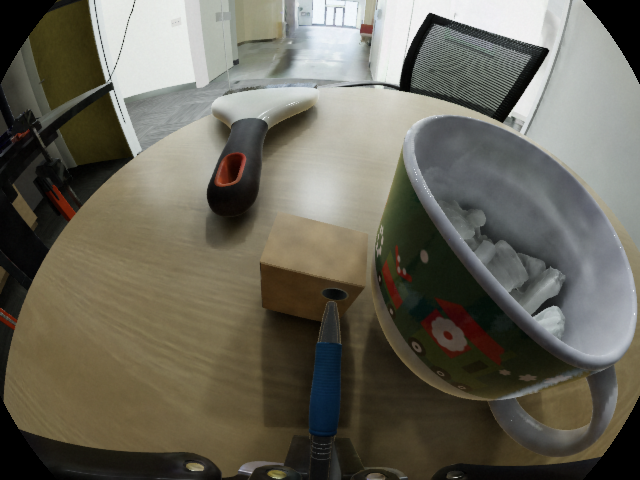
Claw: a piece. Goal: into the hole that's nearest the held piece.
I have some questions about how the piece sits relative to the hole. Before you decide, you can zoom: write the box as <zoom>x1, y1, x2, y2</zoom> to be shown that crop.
<zoom>260, 270, 380, 390</zoom>
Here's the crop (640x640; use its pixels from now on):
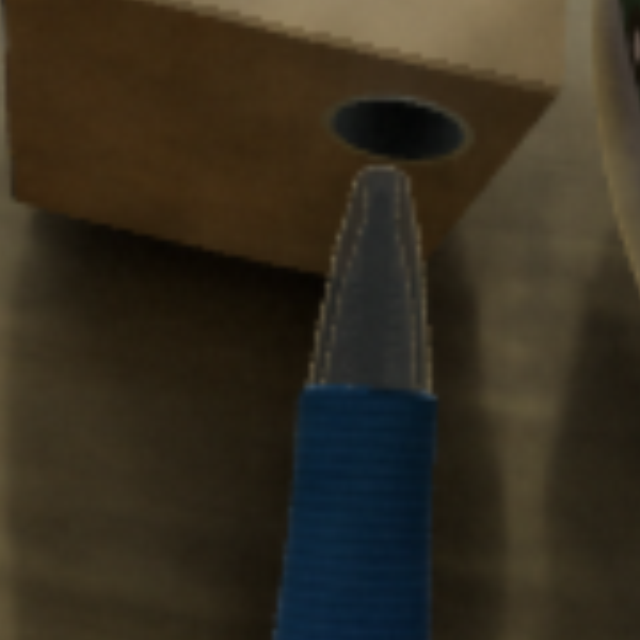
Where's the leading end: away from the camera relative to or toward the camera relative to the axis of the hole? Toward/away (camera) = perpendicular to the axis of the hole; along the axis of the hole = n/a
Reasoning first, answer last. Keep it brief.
Leading end at [383, 171], hole at [397, 130]
Gap along the axis ≈ 1.7 mm
Pushed straight in, it lands at [386, 152]
Its miss has a component of 22.6 px away from the camera
Scale that way ≈ 5.7 px/mm
Offset = 22.6 / 5.7 = 4.0 mm
So: Away
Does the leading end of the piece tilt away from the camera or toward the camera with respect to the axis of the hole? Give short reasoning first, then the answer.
If it were straight, the piece would be seen about 66° from end-on
It's seen about 77° from end-on
Its rear end leans 77 - 66 = 11° away from the camera, so its leading end points toward the camera
So: Toward
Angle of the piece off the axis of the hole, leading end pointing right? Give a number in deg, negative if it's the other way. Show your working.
Leading end at [383, 171]
30 mm back along its center line: [353, 566]
If it were straight, that would be at [321, 561]
The difference has a component of 33.6 px right
At about 14.47 px/mm, that's 33.6 / 14.47 = 2.3 mm
Its rear end leans asin(2.3 / 30) = 4° that way, so its leading end points left
So: -4
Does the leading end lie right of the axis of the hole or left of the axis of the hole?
Left
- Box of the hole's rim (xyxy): [332, 99, 463, 159]
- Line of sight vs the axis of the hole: 64°
